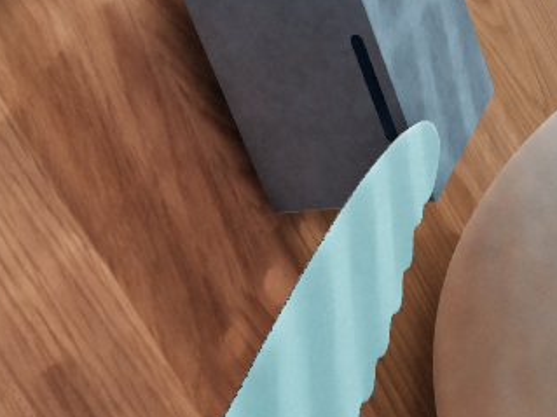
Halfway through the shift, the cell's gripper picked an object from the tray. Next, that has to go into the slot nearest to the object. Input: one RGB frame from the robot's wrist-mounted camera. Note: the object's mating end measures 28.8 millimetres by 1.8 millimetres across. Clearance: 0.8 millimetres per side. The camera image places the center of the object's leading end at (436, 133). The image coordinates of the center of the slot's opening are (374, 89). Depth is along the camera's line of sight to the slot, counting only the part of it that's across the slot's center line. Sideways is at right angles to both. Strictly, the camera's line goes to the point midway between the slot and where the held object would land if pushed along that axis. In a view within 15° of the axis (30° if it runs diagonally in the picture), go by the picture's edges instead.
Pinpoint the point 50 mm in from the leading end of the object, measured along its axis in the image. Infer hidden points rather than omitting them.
(363, 269)
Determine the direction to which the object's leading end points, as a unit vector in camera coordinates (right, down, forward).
[0.35, -0.45, 0.82]
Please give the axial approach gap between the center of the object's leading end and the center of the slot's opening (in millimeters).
3.3 mm
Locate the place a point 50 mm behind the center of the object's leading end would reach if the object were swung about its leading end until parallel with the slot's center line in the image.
(361, 264)
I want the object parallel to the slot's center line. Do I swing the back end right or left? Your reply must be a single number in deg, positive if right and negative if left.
-1
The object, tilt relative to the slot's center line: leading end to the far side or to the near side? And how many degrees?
near side, 1°
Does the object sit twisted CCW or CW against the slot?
It sits twisted 6° CW.
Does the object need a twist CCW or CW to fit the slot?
It needs a 6° twist CCW.
